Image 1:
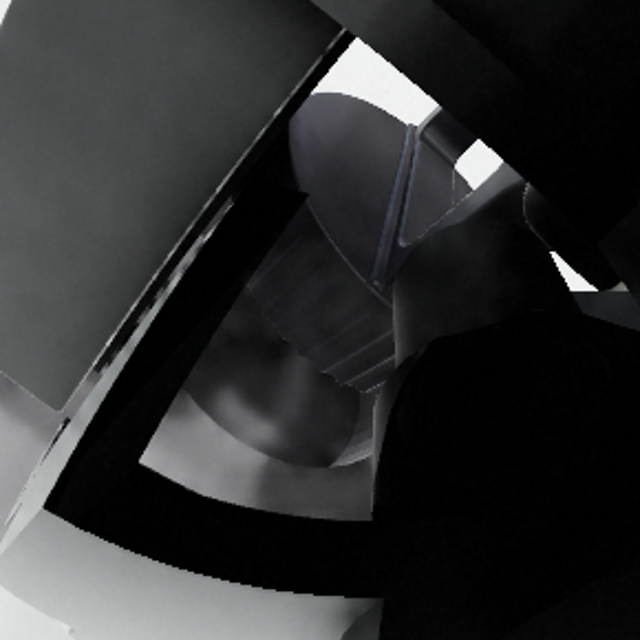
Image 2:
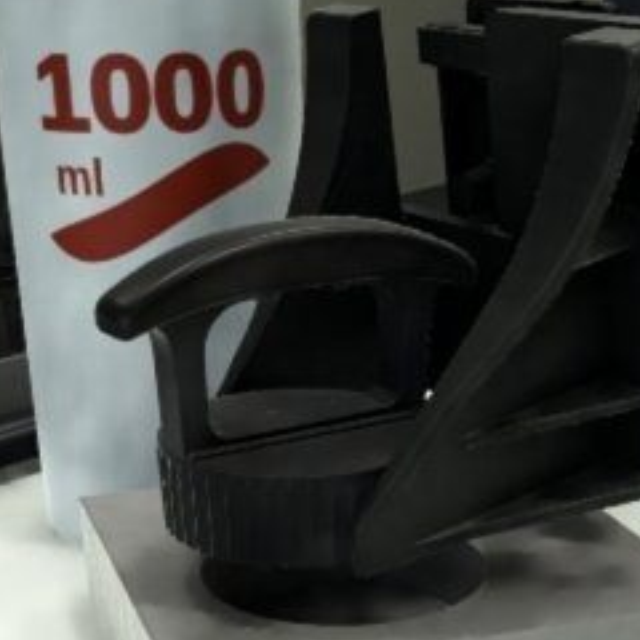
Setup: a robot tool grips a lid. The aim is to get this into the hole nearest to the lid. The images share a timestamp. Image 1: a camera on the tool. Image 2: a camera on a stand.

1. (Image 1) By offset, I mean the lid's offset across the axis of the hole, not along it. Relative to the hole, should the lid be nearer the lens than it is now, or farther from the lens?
Nearer

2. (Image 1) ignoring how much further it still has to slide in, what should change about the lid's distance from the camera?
make it closer

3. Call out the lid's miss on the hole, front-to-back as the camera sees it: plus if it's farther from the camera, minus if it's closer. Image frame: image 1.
+10.7 mm
